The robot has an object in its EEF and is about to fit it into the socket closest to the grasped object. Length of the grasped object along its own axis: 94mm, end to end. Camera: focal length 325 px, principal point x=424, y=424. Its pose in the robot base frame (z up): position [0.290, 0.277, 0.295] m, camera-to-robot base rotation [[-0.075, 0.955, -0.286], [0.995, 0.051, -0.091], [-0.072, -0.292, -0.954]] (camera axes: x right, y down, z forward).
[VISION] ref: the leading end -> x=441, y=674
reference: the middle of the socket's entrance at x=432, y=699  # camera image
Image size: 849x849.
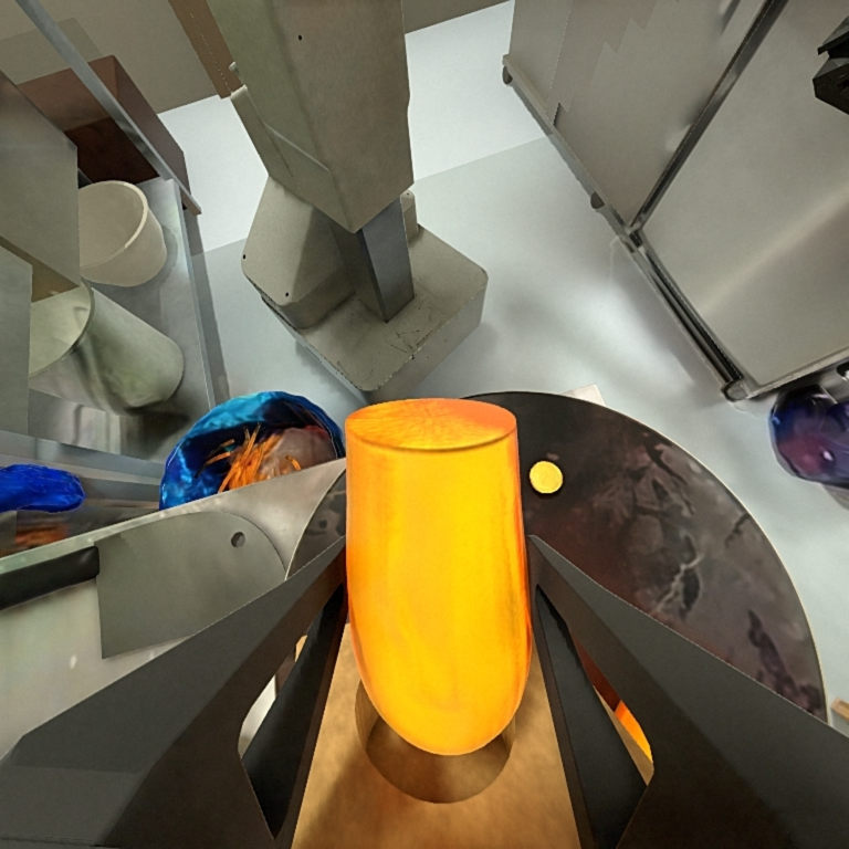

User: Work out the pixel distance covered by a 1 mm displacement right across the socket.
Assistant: 2.5
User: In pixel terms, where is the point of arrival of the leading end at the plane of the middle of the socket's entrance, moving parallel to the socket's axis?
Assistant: x=443, y=722
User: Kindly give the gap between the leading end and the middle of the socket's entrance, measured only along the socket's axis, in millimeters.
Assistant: 24.8 mm
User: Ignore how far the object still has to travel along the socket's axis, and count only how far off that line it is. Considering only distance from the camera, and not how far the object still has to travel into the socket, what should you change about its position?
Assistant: Move it farther from the camera
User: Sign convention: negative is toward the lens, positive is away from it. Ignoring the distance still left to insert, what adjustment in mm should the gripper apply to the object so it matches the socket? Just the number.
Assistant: 7.9
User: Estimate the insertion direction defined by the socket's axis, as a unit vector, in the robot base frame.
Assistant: [0.83, 0.07, -0.56]
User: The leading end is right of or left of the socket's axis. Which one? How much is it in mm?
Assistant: Right, 3.7 mm
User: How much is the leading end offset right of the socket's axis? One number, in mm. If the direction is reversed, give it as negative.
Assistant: +3.7
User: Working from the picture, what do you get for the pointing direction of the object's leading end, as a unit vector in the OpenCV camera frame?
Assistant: [0.05, 0.95, 0.30]
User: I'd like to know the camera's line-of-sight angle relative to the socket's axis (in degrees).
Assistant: 32.9 degrees
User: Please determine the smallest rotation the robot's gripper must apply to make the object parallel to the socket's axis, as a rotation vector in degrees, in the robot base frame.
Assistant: [0, -1, 0]
